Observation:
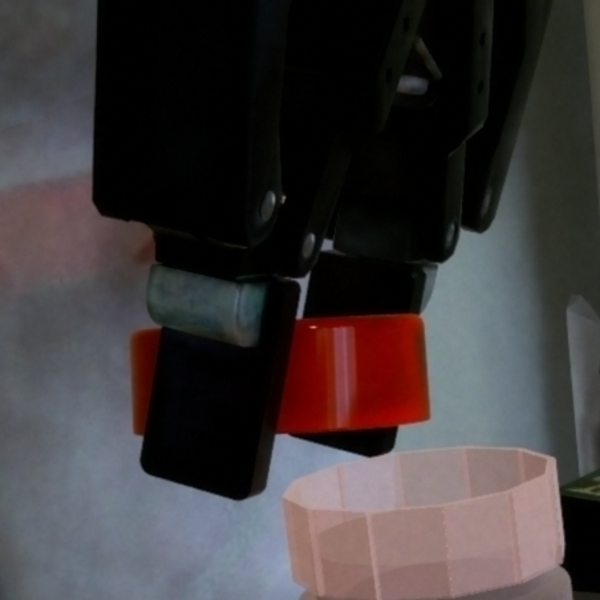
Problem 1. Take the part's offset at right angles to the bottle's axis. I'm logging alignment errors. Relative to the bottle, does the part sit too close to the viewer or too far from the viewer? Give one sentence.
It sits too far from the viewer.

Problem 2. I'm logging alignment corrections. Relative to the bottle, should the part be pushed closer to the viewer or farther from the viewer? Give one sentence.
It should be pushed closer to the viewer.

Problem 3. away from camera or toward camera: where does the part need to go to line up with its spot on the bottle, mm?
toward camera, 13 mm

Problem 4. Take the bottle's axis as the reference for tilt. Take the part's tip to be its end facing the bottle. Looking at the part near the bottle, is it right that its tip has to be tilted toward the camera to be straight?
No

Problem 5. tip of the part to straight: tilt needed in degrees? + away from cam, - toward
+8°

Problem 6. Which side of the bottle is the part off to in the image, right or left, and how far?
Left, 23 mm

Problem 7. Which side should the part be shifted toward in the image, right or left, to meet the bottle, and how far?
Right, 23 mm

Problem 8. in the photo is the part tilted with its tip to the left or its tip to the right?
left

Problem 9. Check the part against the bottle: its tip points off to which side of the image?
Left

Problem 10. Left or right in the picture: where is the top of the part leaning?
Right
